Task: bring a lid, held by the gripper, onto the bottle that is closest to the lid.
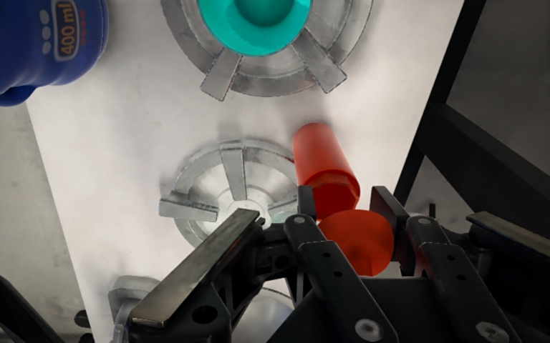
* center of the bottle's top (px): [331, 203]
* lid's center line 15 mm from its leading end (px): [357, 266]
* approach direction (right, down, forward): [0.04, -0.50, 0.86]
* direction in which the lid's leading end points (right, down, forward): [0.01, -0.61, 0.79]

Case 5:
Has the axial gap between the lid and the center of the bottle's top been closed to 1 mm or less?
no
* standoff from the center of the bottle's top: 35 mm
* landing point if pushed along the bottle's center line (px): [339, 193]

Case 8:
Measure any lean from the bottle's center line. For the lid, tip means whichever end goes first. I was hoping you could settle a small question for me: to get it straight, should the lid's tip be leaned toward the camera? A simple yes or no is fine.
No

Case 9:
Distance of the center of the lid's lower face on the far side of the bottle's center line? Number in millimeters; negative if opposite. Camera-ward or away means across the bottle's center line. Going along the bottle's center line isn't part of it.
-5

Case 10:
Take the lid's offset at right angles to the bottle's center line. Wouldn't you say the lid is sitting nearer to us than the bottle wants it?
Yes

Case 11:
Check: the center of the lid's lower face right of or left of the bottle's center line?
right

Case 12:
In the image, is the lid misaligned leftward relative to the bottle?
No
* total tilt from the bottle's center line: 8 degrees
